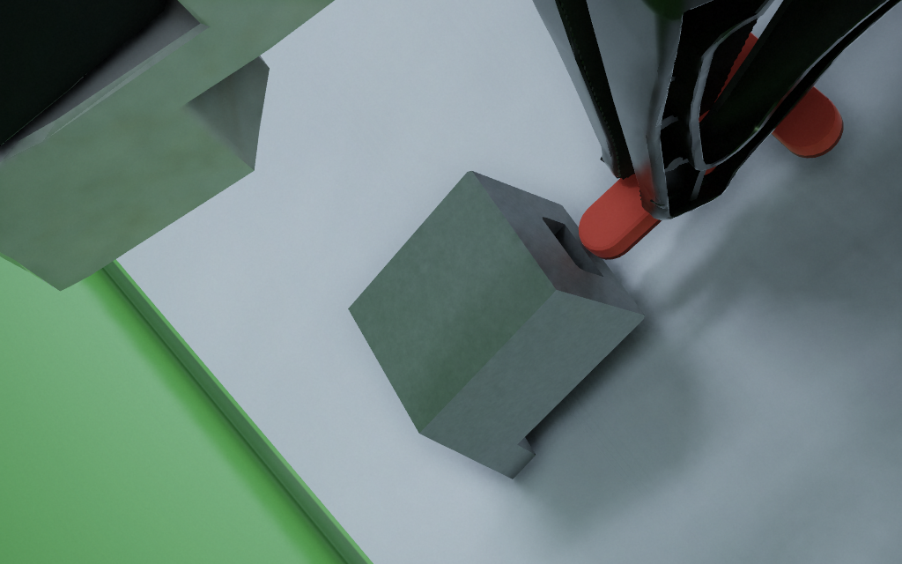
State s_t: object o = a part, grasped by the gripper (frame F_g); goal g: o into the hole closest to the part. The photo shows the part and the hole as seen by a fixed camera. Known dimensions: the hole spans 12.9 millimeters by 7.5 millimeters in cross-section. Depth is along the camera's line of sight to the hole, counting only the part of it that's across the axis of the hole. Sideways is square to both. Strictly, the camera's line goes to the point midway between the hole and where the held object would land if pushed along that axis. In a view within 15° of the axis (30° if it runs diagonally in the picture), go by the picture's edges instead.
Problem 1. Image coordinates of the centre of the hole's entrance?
(571, 245)
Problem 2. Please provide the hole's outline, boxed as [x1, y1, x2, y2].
[539, 215, 604, 277]
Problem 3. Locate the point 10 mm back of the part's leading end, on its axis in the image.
(630, 207)
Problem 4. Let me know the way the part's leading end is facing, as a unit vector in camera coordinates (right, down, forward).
[-0.71, 0.68, 0.20]
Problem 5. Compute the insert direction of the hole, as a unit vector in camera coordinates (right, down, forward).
[-0.62, 0.69, 0.37]
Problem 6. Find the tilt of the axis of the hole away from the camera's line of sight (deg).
73
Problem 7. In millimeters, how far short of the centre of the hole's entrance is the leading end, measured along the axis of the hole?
0.7 mm
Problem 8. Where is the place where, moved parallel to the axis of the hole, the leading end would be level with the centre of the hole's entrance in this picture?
(583, 251)
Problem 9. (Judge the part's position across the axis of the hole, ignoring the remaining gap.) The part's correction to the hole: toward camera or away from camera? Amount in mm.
Toward camera, 2.6 mm.
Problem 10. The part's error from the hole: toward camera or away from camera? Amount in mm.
Away from camera, 2.6 mm.
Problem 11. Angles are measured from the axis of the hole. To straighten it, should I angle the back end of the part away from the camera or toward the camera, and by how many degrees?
Toward the camera, 10 degrees
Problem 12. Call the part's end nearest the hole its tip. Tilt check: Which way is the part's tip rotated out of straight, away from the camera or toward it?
The tip is rotated 10° toward the camera.
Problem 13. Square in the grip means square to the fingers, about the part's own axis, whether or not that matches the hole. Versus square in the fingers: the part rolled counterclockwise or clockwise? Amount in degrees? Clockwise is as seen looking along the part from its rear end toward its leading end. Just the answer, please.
5° clockwise
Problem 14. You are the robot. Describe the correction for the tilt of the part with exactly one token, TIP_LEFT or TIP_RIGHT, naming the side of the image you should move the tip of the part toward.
TIP_RIGHT
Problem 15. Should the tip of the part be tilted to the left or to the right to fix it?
The tip should be tilted to the right.
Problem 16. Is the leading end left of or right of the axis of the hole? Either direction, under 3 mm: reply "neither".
neither
